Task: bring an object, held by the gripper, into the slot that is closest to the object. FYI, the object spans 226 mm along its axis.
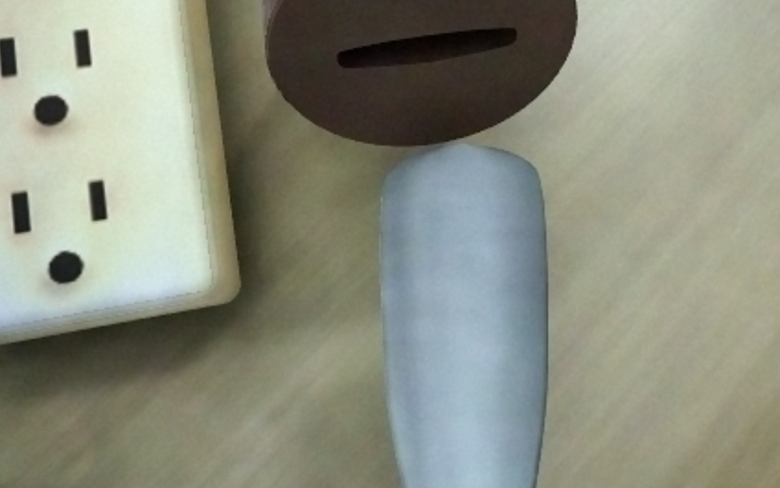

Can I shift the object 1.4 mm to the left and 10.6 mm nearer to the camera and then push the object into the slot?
Not yet. Tilt the object's back end 10 degrees to the right, pivoting on its leading end. Then make that move, and guide it straight in.
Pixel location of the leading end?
(463, 146)
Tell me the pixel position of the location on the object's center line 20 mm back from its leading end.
(464, 263)
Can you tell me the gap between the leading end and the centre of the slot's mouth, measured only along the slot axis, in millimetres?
10.6
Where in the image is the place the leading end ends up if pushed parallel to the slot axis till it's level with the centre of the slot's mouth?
(450, 94)
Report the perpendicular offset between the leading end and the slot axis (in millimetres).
10.7
